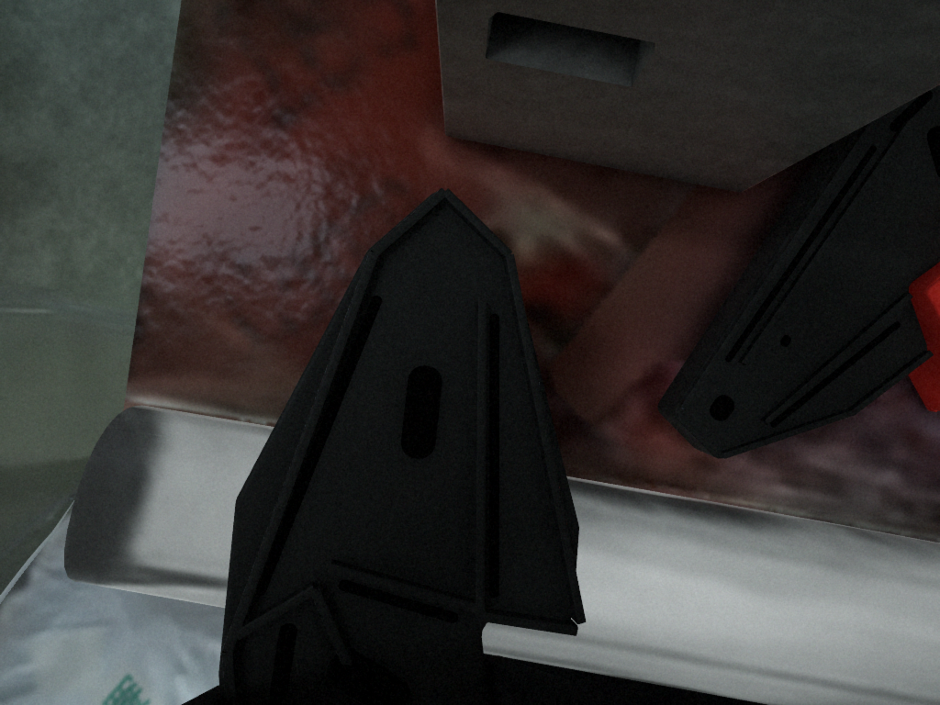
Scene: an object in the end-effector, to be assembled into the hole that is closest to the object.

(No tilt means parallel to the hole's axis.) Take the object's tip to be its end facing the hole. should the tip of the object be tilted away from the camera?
no
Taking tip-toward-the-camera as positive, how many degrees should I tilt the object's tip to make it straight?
4 degrees
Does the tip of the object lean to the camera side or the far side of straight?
It leans to the far side, by 4°.
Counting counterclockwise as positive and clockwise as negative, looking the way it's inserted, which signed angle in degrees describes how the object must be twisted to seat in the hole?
10°
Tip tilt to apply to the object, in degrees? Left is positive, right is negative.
-6°
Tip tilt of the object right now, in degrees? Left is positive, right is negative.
+6°
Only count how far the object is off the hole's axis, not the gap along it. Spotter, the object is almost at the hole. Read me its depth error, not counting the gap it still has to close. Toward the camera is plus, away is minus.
+3.2 mm
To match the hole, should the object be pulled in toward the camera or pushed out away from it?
Pushed out
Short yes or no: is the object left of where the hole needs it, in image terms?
Yes
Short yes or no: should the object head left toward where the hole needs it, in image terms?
No
